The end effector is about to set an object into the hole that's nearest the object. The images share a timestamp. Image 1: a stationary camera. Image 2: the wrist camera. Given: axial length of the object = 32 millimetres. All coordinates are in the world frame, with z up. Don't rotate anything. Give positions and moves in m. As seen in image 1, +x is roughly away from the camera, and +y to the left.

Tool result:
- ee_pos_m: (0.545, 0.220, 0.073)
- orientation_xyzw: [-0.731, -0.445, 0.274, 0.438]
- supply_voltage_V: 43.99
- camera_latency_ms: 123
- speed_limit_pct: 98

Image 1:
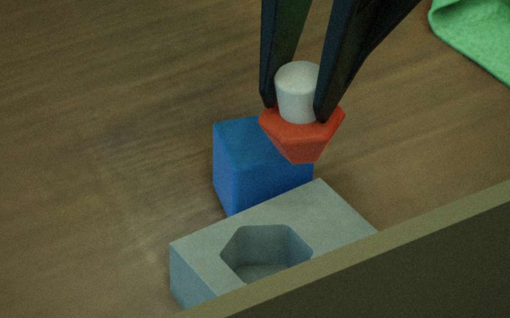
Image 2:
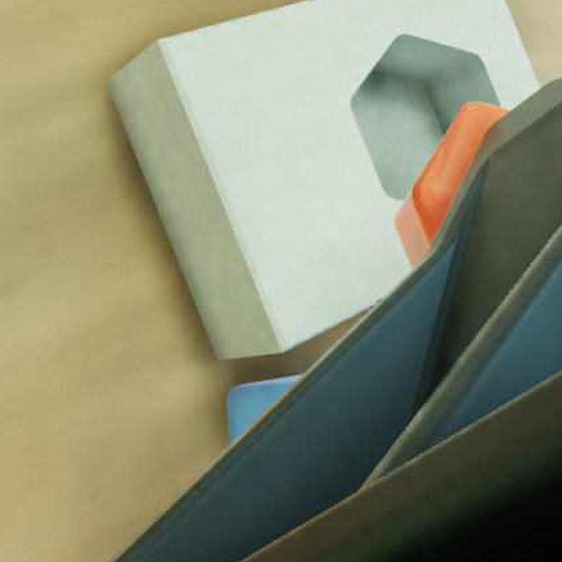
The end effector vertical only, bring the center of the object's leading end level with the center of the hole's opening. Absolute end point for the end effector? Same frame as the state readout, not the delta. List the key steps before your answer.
Now at (0.545, 0.220, 0.073)
Move by (0.000, 0.000, -0.025)
x: 0.545 + 0.000 = 0.545
y: 0.220 + 0.000 = 0.220
z: 0.073 - 0.025 = 0.048
Answer: (0.545, 0.220, 0.048)

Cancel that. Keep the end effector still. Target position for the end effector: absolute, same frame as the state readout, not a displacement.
(0.545, 0.220, 0.073)
